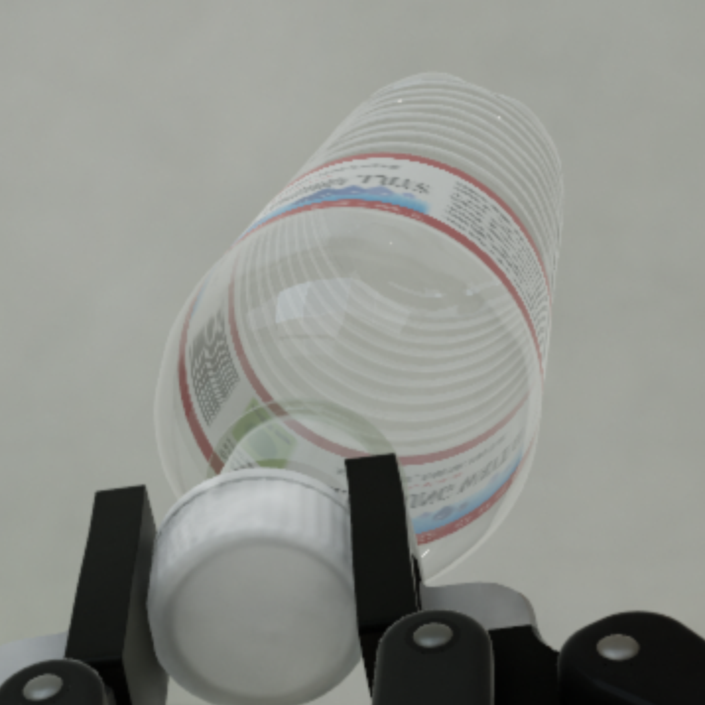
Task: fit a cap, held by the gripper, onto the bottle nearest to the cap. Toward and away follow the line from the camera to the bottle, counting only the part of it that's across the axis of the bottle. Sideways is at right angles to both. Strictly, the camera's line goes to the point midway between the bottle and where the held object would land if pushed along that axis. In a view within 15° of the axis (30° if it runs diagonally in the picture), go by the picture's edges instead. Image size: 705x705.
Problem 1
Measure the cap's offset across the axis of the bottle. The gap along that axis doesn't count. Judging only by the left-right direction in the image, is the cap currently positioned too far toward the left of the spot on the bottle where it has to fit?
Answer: Yes
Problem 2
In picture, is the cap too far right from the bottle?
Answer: No
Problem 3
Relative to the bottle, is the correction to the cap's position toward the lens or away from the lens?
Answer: Toward the lens
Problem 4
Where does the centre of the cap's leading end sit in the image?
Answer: (260, 560)
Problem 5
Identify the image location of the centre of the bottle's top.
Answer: (305, 496)
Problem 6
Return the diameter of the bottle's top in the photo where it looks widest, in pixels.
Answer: 207
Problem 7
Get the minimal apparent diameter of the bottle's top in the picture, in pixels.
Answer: 181
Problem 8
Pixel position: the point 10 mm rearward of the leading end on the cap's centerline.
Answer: (259, 604)
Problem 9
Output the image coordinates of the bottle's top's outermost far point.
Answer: (267, 577)
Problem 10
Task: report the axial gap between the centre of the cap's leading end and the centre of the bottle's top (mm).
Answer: 18.3
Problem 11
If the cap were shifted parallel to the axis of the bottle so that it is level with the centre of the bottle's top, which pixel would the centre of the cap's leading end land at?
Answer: (290, 498)
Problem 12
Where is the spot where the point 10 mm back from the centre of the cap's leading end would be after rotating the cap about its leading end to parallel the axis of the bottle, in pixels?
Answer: (242, 599)
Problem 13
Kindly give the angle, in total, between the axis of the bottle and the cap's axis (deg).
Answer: 13
